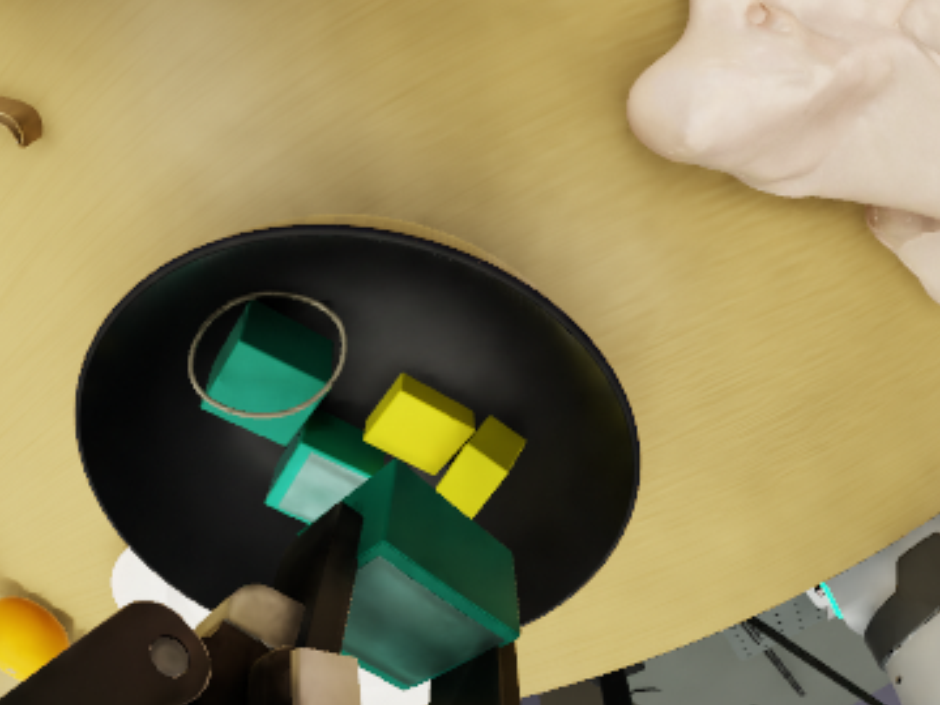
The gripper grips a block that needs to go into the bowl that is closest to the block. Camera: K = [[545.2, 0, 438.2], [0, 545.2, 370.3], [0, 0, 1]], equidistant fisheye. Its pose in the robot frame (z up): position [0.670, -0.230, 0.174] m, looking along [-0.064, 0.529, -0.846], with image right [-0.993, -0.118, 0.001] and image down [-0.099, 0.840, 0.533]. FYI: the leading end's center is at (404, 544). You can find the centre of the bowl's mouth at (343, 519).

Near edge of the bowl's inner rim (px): (368, 238)
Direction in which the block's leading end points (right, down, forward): [0.03, -0.45, 0.89]
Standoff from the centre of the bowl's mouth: 19 mm
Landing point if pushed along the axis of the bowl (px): (407, 491)
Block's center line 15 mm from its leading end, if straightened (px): (401, 594)
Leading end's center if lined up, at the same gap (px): (334, 570)
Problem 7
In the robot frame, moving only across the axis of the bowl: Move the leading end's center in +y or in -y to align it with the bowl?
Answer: +y
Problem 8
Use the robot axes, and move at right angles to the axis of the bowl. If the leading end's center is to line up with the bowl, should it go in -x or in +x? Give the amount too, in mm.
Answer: 17 mm +x
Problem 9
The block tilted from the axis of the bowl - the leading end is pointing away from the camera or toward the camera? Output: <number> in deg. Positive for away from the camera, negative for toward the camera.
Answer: 5
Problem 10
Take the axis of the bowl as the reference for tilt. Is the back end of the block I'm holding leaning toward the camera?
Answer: Yes.
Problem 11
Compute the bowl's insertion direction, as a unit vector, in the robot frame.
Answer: [0.00, 0.00, -1.00]
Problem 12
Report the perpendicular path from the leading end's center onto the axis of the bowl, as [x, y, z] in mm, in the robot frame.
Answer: [17.4, 14.0, 0.0]
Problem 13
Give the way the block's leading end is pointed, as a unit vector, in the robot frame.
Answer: [-0.04, 0.10, -0.99]
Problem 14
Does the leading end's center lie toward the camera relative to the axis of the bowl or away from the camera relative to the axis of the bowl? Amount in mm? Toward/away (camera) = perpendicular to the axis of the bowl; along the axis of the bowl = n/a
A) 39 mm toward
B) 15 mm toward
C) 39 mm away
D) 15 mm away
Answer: B
